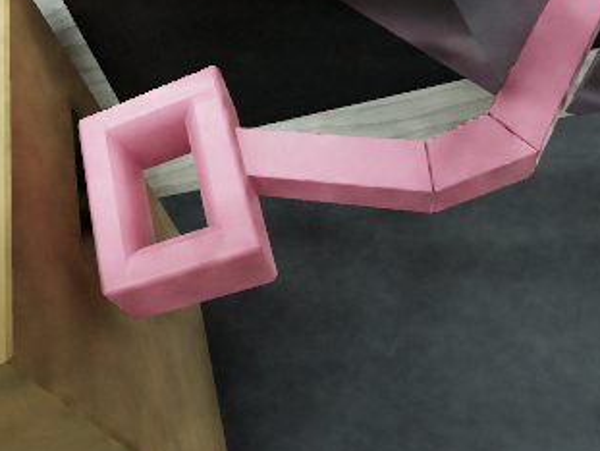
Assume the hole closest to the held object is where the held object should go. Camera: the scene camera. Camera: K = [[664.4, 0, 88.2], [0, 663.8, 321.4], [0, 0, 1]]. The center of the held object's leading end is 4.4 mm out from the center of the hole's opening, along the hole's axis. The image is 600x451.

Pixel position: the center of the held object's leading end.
(103, 220)
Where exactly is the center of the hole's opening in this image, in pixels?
(93, 192)
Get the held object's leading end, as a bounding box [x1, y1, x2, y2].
[74, 117, 132, 324]
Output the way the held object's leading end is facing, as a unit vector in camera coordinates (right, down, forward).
[-0.90, 0.26, 0.35]
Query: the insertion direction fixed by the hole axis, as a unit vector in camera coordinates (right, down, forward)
[-0.89, 0.28, 0.35]
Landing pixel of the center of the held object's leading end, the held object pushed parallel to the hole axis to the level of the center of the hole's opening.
(77, 229)
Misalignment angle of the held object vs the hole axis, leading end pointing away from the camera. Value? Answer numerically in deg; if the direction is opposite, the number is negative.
0
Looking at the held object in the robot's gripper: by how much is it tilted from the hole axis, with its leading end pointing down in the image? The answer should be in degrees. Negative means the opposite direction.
-1
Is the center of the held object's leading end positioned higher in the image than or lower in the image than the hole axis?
lower
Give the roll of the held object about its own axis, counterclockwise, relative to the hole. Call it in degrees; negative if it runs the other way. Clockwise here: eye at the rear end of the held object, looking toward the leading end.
9
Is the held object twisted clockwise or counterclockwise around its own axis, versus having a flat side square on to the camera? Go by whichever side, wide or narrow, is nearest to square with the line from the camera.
clockwise
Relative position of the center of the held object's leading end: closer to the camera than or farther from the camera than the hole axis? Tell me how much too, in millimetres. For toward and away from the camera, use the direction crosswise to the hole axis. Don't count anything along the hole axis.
closer, 15 mm
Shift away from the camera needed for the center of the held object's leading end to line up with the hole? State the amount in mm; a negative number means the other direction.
15
